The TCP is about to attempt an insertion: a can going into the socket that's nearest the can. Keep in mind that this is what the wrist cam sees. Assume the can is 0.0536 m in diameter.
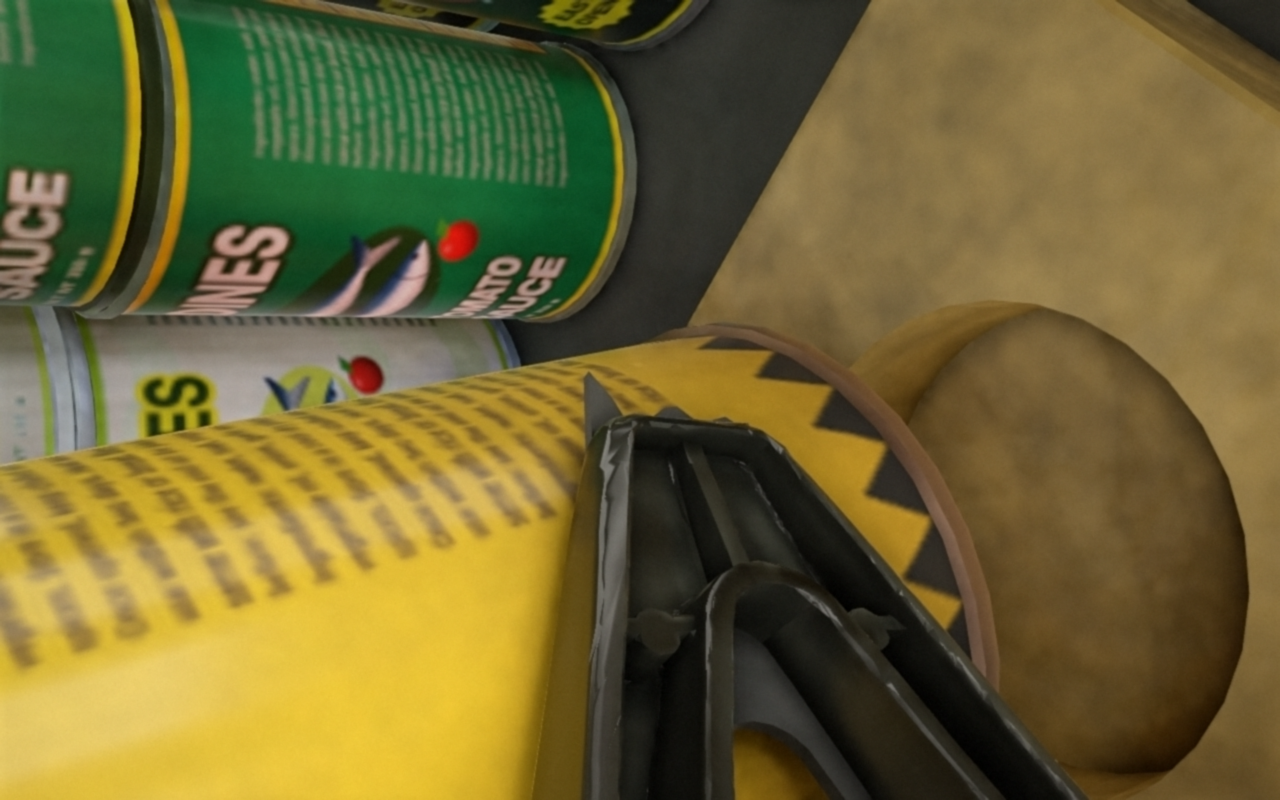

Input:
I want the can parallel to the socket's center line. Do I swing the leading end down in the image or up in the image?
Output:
down
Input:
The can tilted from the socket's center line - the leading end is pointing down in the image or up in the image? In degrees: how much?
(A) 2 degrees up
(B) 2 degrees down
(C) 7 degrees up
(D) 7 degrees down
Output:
C
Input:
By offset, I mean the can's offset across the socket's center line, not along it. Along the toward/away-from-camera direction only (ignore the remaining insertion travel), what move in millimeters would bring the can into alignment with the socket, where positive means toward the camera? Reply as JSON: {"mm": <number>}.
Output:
{"mm": 5.9}
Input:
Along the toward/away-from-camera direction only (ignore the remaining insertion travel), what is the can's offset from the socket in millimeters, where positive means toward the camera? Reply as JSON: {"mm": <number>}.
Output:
{"mm": -5.9}
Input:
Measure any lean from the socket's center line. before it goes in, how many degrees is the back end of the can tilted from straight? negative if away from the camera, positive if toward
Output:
-3°
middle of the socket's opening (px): (987, 556)
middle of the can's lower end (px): (754, 604)
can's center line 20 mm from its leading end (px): (592, 668)
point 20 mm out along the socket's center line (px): (871, 580)
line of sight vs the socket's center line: 34 degrees
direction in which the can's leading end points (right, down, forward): [0.74, -0.17, 0.65]
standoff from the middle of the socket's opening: 30.6 mm
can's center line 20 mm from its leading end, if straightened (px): (592, 637)
